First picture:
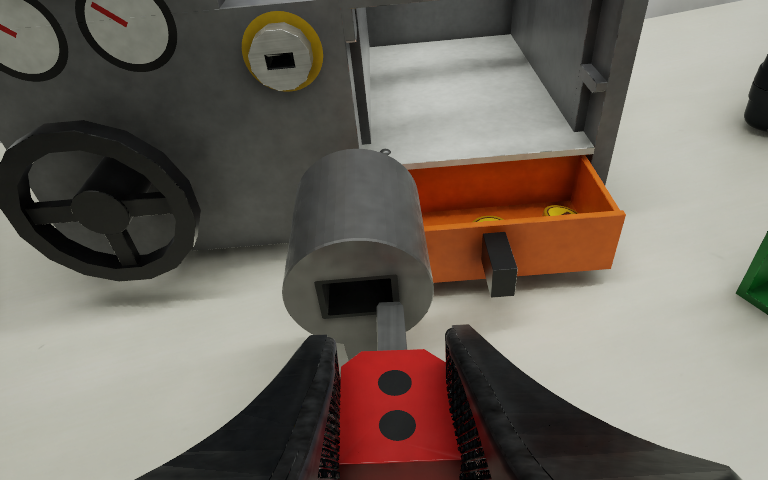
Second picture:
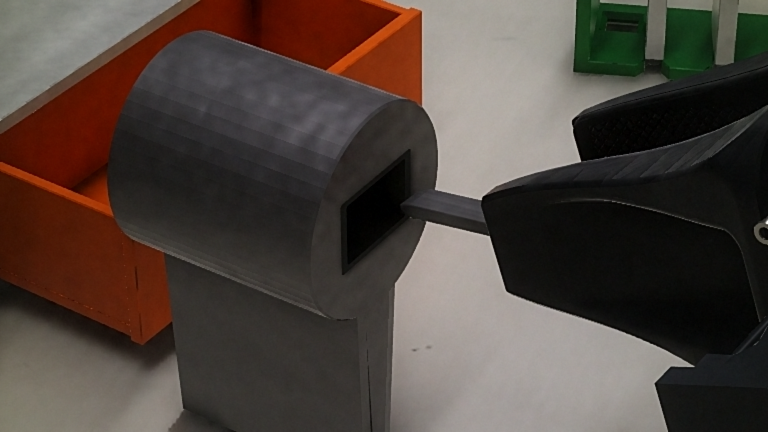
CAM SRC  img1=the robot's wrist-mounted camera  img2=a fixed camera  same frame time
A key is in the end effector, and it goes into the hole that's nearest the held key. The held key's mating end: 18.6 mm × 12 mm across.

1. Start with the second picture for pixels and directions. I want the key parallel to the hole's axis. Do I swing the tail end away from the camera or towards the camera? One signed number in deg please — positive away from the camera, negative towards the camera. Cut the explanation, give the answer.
5
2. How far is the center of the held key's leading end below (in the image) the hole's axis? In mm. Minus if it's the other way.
-4.2
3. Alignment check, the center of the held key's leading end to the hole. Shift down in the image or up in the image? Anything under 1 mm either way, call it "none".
Down
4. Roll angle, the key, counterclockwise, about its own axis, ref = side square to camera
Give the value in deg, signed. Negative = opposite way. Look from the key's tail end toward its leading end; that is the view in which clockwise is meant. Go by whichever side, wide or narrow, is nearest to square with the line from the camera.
32
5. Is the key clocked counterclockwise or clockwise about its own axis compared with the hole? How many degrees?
Clockwise, 3°
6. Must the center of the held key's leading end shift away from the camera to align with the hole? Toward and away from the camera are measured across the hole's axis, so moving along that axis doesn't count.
No
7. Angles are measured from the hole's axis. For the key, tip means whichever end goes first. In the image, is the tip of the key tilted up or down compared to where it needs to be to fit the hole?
down
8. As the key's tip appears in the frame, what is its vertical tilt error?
Tip tilted down
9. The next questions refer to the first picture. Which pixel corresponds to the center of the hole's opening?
x=358, y=297
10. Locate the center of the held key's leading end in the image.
x=389, y=303
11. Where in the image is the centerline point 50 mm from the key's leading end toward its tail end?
x=397, y=446
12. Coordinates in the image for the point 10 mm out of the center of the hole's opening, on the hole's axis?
x=358, y=322
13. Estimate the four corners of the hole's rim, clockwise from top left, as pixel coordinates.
x=321, y=284, x=390, y=278, x=393, y=310, x=328, y=315
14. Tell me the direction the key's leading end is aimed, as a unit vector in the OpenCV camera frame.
[-0.03, -0.53, 0.85]
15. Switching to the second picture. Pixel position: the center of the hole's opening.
x=376, y=211
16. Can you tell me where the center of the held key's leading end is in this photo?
x=408, y=200
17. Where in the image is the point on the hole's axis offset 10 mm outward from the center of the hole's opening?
x=419, y=227
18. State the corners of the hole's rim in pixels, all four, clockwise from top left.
x=346, y=207, x=404, y=158, x=405, y=215, x=347, y=265
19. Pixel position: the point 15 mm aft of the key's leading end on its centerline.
x=471, y=215
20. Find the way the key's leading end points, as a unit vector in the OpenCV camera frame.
[-0.82, -0.19, 0.54]
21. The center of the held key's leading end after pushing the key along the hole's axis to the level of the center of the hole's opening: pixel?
x=402, y=198
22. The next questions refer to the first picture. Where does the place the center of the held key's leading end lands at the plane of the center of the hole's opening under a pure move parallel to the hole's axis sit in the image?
x=389, y=299
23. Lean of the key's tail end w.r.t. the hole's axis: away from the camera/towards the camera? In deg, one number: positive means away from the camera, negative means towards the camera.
-8
